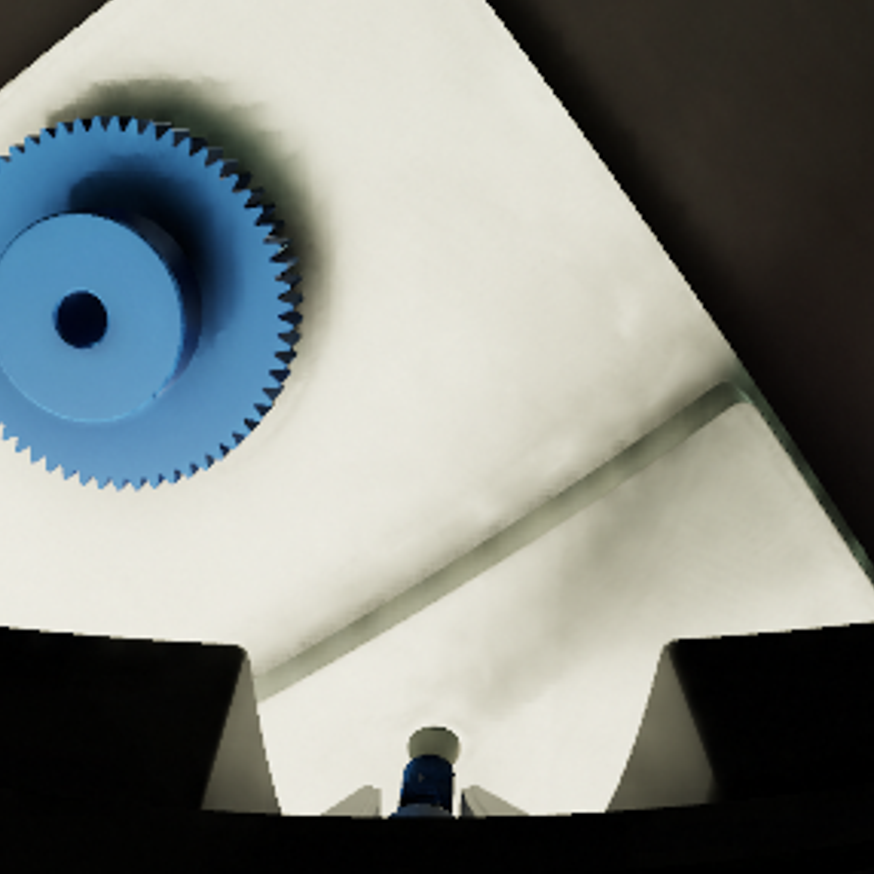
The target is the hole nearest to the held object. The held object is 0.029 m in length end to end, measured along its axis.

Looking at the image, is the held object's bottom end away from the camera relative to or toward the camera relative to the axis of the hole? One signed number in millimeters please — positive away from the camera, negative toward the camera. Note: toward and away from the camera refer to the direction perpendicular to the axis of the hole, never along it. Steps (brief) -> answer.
Leading end at (429, 774), hole at (434, 748)
Gap along the axis ≈ 12.1 mm
Pushed straight in, it lands at (434, 737)
Its miss has a component of 11.2 px toward the camera
Scale that way ≈ 4.91 px/mm
Offset = 11.2 / 4.91 = 2.3 mm
Answer: -2.3

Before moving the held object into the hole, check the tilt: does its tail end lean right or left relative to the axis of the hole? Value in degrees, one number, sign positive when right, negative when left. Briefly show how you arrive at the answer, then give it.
Leading end at (429, 774)
10 mm back along its center line: (425, 804)
If it were straight, that would be at (424, 809)
The difference has a component of 0.9 px right
At about 6.73 px/mm, that's 0.9 / 6.73 = 0.1 mm
Its tail end leans asin(0.1 / 10) = 1° that way, so its leading end points left
Answer: 1

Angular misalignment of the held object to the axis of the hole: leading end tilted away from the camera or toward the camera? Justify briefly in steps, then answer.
Leading end at (429, 774)
10 mm back along its center line: (425, 804)
If it were straight, that would be at (424, 809)
The difference has a component of 4.2 px toward the camera
At about 5.26 px/mm, that's 4.2 / 5.26 = 0.8 mm
Its tail end leans asin(0.8 / 10) = 5° that way, so its leading end points away from the camera
Answer: Away

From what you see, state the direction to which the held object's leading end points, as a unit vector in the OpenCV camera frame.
[0.10, 0.05, 0.99]

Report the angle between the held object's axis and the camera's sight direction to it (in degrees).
28°
